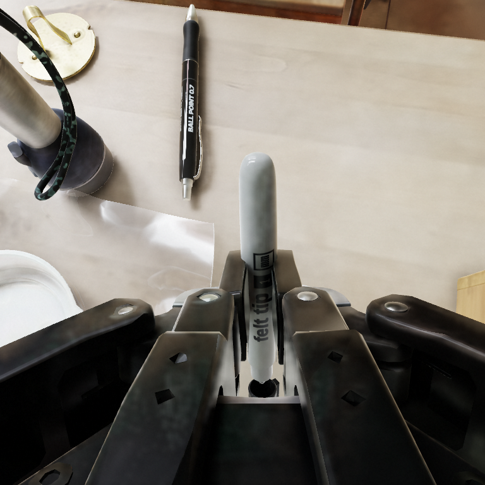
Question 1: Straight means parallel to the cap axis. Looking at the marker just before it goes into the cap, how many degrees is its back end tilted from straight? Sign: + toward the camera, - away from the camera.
+7°
